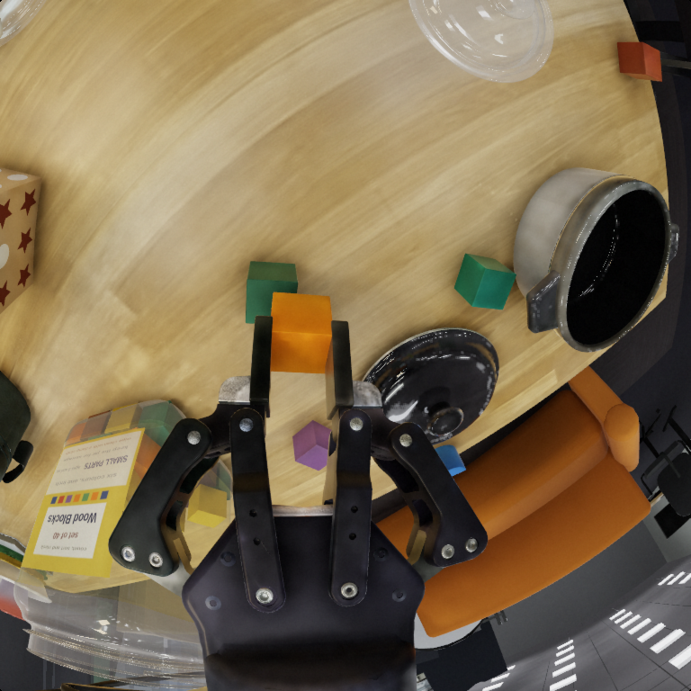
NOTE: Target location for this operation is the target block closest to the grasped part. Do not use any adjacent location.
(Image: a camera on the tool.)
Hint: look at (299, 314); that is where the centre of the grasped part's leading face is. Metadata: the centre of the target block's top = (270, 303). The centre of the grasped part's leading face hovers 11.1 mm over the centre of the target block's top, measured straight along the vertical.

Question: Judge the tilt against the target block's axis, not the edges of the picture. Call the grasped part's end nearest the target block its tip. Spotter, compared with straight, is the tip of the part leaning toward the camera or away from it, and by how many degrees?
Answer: Toward the camera, 12°
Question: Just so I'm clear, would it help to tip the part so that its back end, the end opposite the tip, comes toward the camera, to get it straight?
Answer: Yes
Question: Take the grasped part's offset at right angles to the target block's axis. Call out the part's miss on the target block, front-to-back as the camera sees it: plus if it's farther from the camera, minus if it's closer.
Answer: +1.1 mm
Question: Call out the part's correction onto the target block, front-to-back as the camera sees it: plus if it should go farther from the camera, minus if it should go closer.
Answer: -1.1 mm
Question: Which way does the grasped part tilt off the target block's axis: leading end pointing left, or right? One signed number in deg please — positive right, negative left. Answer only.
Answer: +4
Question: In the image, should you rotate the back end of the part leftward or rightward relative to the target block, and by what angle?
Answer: Rightward, 4°
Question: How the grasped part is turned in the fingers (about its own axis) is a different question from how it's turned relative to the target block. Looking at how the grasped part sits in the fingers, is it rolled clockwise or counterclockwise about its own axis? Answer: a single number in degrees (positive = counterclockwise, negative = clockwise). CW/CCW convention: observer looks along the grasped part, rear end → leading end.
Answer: 0
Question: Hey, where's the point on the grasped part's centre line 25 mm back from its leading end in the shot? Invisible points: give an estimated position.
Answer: (299, 353)
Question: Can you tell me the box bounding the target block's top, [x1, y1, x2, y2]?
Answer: [245, 279, 298, 326]
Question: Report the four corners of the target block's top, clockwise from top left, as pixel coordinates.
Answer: (246, 279), (298, 282), (293, 326), (245, 324)
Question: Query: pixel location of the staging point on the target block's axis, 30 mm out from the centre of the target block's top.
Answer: (270, 336)
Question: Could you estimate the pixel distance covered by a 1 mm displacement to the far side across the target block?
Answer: 1.7
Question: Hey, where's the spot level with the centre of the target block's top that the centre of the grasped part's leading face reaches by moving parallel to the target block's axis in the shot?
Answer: (297, 303)
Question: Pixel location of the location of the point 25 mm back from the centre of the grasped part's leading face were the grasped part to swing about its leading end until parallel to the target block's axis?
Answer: (303, 344)
